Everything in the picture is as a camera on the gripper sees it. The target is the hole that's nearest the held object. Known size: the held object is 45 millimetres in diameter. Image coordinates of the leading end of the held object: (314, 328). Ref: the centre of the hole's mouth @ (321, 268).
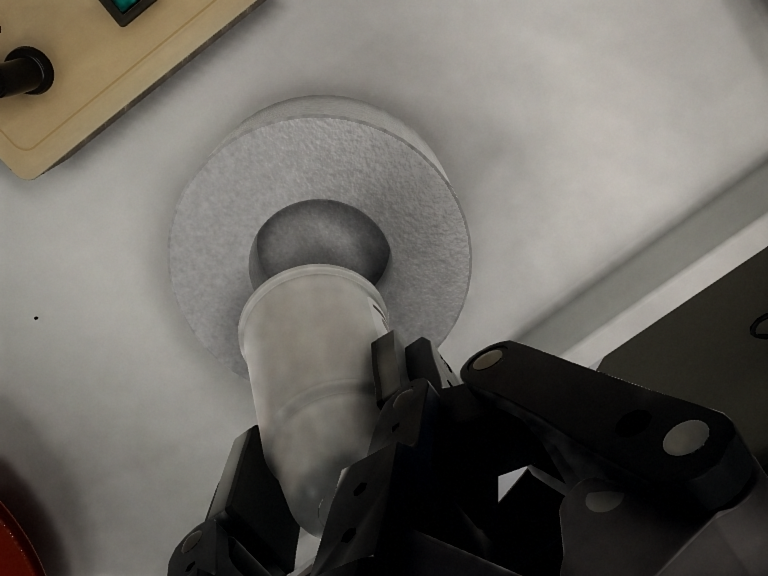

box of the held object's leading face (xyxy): [238, 263, 387, 388]
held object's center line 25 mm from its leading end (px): (325, 379)
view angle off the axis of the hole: 22 degrees
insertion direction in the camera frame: [-0.04, -0.39, 0.92]
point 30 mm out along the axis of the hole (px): (316, 307)
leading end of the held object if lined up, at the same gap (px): (318, 296)
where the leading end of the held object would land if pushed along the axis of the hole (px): (317, 299)
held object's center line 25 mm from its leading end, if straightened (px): (309, 370)
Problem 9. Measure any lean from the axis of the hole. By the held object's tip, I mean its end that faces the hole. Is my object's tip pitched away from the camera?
No.
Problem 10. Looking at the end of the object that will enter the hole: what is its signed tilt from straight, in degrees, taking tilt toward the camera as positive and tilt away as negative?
6°
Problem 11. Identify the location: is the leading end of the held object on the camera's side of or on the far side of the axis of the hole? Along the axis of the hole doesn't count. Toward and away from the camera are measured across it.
far side
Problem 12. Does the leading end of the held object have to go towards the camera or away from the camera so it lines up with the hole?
towards
